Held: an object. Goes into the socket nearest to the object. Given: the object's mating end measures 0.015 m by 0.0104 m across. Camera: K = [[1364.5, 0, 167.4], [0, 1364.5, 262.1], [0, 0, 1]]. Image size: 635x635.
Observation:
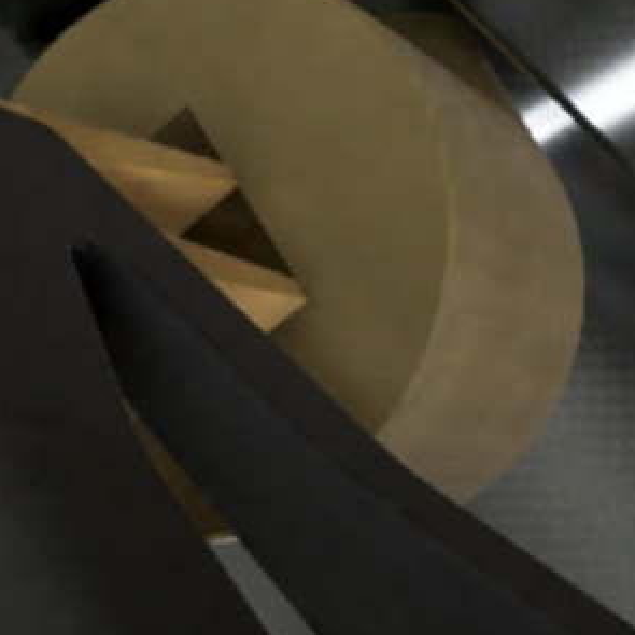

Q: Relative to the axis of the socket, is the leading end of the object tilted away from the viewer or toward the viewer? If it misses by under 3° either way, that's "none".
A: none
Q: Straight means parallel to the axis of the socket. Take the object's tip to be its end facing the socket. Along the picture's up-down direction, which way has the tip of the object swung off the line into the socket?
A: Upward
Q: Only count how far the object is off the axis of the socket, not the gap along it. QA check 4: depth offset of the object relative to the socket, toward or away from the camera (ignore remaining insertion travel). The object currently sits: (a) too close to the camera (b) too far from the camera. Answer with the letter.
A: a
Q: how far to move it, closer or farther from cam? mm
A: farther, 6 mm
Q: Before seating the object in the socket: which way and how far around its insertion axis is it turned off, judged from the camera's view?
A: clockwise 1.5°
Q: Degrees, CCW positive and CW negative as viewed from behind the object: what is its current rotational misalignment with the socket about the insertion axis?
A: -1.5°
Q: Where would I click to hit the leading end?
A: [223, 265]
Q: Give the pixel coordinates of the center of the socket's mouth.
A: [176, 245]
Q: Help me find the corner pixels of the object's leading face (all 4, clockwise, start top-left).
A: [147, 233], [227, 164], [307, 301], [220, 369]
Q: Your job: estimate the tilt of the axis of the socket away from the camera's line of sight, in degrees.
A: 33.6°
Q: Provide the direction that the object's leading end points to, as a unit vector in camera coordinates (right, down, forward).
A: [0.57, 0.11, 0.81]
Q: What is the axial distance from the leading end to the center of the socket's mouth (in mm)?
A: 1 mm
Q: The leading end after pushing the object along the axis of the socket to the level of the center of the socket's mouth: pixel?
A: [231, 267]
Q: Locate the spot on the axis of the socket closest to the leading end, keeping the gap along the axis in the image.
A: [168, 243]
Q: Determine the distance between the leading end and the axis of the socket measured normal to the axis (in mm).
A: 6 mm
